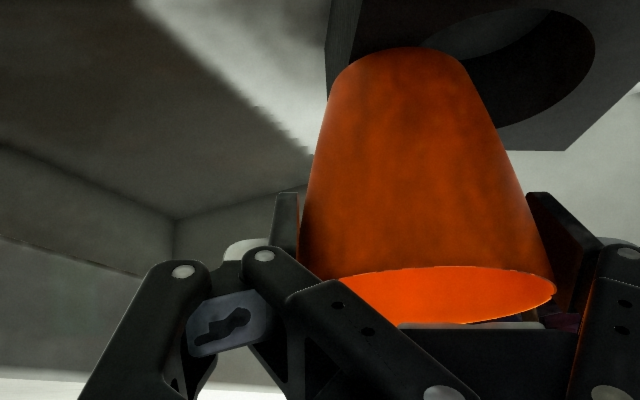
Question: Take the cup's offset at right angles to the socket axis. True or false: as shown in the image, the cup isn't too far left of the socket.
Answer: False
